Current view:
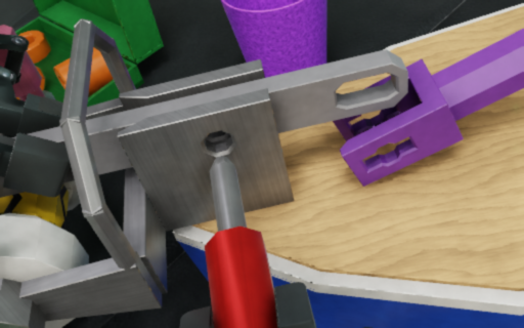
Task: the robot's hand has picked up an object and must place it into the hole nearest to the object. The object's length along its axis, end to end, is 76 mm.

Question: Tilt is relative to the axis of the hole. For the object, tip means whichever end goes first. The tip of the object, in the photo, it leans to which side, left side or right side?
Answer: left
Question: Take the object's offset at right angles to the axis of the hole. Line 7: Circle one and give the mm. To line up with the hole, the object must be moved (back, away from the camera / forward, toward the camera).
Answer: Back, away from the camera, 1.7 mm
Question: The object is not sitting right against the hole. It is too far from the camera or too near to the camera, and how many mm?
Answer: Too near to the camera, by 1.7 mm.
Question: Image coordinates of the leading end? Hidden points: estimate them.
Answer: (221, 160)
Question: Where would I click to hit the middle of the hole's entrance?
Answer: (218, 143)
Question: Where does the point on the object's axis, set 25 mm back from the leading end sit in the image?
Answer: (231, 221)
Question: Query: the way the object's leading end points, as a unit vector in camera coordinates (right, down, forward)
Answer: [-0.16, -0.71, 0.68]
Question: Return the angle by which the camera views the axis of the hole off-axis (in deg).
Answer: 43.5 degrees
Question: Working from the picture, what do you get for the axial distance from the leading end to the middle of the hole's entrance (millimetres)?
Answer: 9.5 mm
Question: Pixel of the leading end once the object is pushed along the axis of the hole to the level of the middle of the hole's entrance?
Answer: (218, 139)
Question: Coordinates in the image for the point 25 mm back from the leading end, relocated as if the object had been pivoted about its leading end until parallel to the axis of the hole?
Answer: (228, 221)
